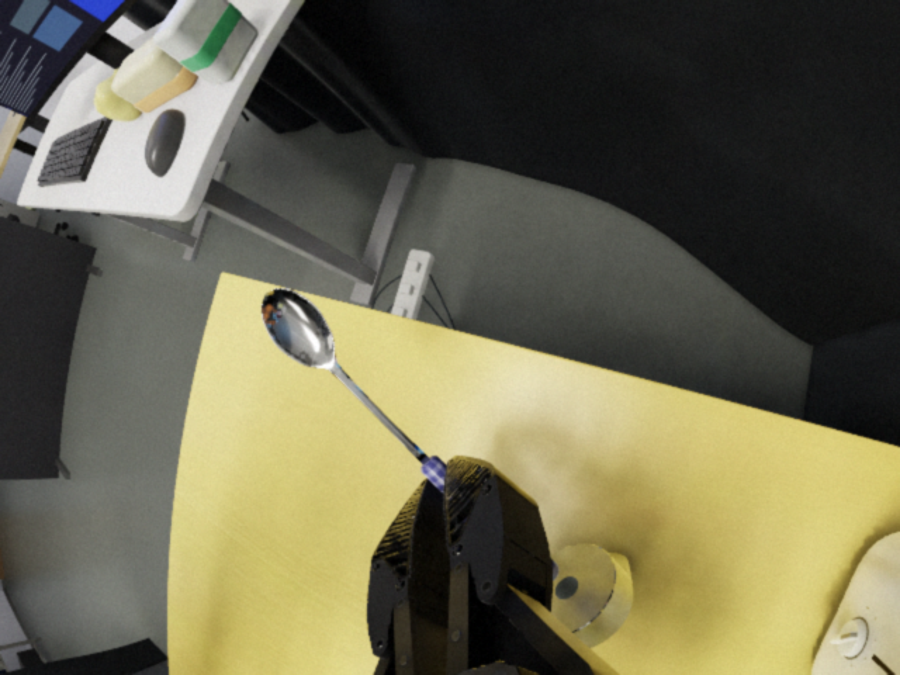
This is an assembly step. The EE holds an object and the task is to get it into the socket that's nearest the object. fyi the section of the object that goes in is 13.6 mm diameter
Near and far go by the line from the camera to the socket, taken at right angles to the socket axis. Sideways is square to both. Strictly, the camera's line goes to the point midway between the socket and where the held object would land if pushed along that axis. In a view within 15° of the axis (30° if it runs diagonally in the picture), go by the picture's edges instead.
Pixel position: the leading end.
[553, 577]
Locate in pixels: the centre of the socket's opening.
[566, 587]
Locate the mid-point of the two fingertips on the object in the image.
[446, 471]
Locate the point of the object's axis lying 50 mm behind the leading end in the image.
[494, 525]
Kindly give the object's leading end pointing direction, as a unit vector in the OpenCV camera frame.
[0.68, 0.73, 0.09]
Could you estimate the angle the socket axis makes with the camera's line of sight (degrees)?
41 degrees
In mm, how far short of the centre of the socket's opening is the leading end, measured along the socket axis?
8 mm
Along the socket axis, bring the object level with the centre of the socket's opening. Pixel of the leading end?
[560, 583]
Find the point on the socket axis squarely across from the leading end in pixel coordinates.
[559, 581]
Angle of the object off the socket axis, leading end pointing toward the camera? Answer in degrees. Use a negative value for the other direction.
9
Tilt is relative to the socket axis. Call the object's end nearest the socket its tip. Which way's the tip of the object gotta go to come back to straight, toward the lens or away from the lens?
Away
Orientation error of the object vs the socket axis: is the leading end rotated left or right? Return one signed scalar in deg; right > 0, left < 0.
0
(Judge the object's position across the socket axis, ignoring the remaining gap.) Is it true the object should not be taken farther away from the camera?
Yes
